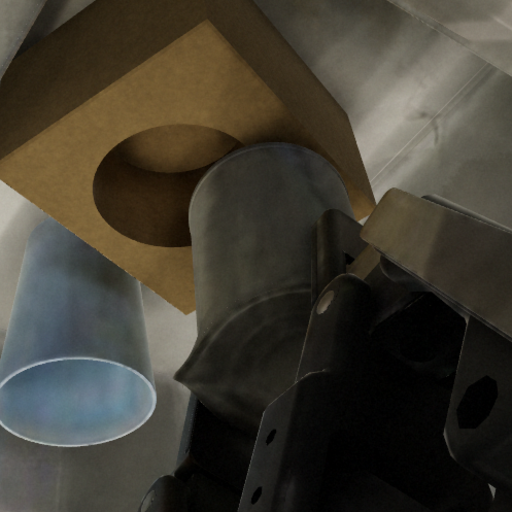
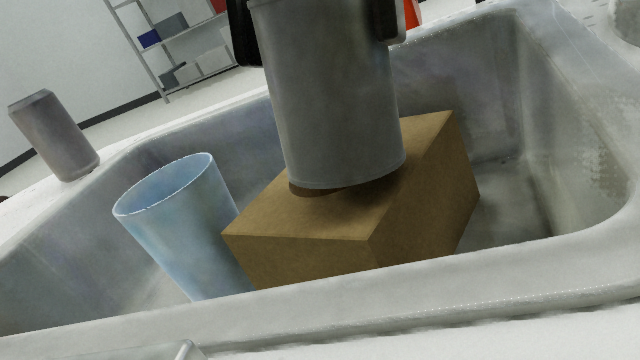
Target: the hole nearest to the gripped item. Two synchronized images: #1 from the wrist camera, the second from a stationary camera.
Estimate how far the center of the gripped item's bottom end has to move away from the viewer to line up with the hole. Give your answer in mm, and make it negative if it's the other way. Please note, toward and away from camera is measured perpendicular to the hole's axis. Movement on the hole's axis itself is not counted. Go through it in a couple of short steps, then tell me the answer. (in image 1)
Image 1: leading end at [269, 213], hole at [178, 189]
Image 2: leading end at [345, 164], hole at [338, 164]
Let g be the gap along the axis, d the offset away from image 1's camera, and s the offset to the right in image 1
s ≈ 23.4 mm
In image 1 it looks 8.4 mm out along the axis: 0.69 g + 0.72 d - 0.05 s = 8.4
In image 2 it looks -1.2 mm out along the axis: 0.92 g - 0.12 d - 0.38 s = -1.2
Solving: g = 9.0 mm, d = 4.7 mm
Answer: -4.7

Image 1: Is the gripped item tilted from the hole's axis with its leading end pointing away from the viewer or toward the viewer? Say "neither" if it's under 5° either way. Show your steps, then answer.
If it were straight, the gripped item would be seen about 46° from end-on
It's seen about 32° from end-on
Its back end leans 46 - 32 = 14° toward the viewer, so its leading end points away from the viewer
Answer: Away

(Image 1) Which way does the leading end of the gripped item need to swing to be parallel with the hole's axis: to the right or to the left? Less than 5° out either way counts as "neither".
neither

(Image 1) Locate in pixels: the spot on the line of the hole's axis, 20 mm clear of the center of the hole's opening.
[183, 244]

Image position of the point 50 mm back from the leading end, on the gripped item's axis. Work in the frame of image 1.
[294, 335]

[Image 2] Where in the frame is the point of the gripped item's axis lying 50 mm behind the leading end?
[318, 22]

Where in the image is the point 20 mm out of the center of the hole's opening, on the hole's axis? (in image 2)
[318, 123]

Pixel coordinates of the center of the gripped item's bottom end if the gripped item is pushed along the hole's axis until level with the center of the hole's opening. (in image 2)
[355, 185]

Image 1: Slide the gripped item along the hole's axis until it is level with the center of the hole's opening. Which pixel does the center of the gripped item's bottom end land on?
[265, 190]

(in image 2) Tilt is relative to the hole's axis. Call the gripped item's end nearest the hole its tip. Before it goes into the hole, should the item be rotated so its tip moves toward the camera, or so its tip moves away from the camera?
It should be rotated so its tip moves away from the camera.

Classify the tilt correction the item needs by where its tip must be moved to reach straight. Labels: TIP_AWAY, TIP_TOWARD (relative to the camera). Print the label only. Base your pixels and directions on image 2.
TIP_AWAY
